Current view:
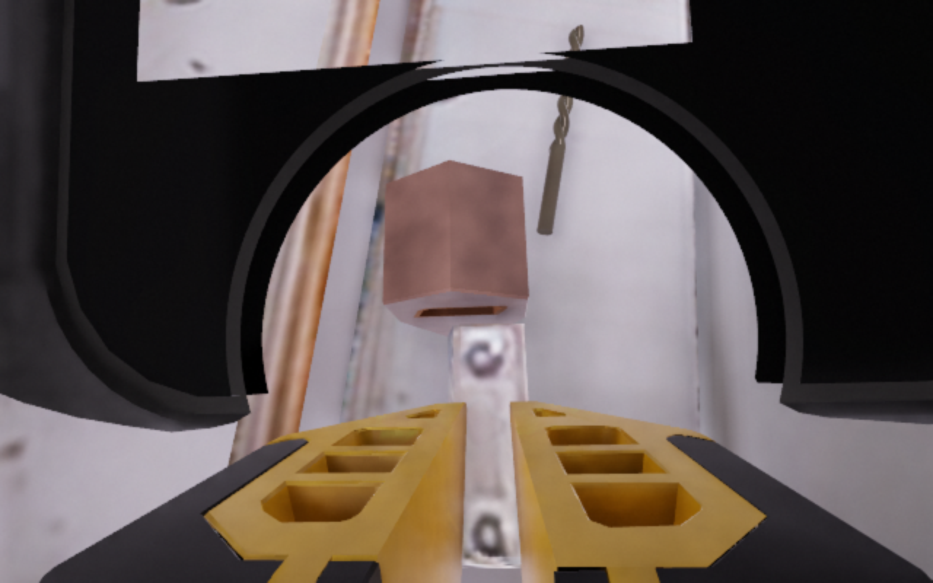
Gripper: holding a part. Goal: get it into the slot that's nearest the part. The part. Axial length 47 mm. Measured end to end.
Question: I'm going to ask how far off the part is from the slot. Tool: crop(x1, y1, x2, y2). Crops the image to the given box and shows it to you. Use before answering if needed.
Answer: crop(330, 233, 680, 583)
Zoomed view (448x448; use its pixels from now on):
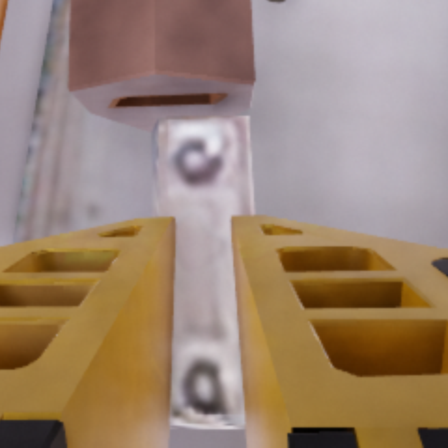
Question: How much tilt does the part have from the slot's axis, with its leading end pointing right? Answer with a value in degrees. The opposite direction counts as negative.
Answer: 0
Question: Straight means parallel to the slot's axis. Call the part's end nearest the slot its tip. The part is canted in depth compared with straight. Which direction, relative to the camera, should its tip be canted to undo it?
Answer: Toward the camera
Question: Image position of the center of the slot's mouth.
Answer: [165, 100]
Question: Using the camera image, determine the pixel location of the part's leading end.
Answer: [199, 118]
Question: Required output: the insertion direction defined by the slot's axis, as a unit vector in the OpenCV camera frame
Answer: [-0.02, -0.96, 0.27]
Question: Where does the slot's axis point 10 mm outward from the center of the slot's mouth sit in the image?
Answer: [166, 159]
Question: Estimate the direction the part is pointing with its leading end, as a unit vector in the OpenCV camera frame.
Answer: [-0.02, -0.93, 0.36]
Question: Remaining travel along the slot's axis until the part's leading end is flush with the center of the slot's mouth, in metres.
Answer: 0.0031 m
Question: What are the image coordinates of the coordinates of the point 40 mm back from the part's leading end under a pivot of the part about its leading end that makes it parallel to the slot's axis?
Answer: [206, 376]
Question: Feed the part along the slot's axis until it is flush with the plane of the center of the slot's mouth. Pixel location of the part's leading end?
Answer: [198, 100]
